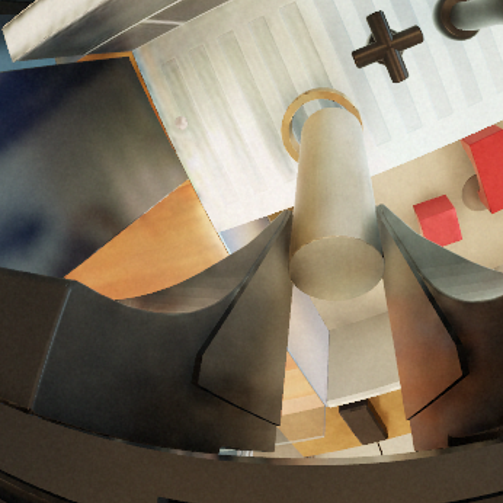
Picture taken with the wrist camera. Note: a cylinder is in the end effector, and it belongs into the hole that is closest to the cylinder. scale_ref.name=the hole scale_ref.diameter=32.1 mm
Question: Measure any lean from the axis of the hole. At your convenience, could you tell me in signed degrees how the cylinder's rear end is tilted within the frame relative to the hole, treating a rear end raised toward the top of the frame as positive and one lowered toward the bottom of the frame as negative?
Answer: -15°
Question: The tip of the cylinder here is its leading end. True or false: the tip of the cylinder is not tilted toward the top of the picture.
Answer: False
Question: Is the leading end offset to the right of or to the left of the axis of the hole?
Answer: Right
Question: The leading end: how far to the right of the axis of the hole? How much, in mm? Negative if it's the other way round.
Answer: +4.9
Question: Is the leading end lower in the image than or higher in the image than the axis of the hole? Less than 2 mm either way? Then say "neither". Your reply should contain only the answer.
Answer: neither
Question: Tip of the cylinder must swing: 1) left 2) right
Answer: 2
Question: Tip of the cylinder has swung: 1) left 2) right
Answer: 1
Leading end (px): (331, 134)
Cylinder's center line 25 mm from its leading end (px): (333, 162)
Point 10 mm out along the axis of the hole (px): (321, 136)
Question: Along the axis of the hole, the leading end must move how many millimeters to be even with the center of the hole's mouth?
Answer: Hard to tell when looking along the axis: roughly 0 to 14 mm. A side view would settle it.
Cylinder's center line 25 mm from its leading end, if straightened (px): (331, 148)
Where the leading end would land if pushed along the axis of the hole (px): (332, 132)
